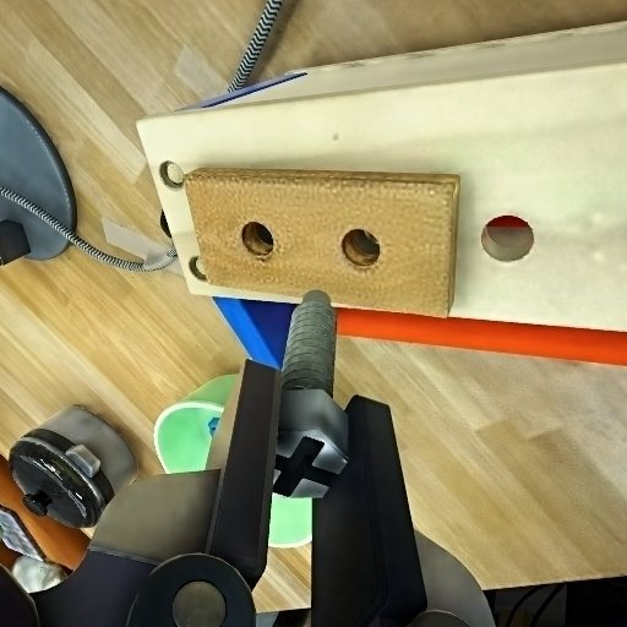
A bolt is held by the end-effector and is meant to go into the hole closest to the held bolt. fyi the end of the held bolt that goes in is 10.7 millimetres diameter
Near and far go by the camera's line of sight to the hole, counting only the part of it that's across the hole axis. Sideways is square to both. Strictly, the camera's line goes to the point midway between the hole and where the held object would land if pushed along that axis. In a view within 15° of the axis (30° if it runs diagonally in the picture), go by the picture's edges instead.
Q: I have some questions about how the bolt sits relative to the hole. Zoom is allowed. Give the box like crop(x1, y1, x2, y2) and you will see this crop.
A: crop(150, 160, 450, 460)
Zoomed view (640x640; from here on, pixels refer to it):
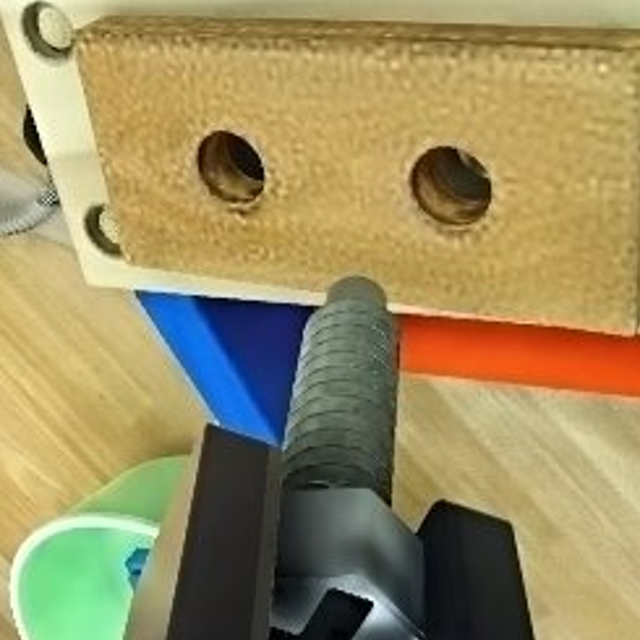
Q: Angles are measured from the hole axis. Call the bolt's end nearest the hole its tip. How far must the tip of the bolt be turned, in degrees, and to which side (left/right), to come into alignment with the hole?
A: 17.7 degrees, right
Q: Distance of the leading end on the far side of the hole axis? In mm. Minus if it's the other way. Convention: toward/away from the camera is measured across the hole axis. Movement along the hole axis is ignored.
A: -0.5
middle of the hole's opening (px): x=450, y=188
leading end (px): x=357, y=299
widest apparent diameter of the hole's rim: 86 px
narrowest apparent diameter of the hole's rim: 73 px
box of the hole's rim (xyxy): [410, 147, 491, 226]
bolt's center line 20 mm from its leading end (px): x=343, y=406
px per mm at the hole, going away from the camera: 6.1
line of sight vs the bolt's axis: 33.8°
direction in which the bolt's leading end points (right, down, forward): [0.07, -0.57, 0.82]
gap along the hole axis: 33.0 mm
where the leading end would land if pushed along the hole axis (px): x=452, y=186
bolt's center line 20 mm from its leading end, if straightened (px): x=278, y=393
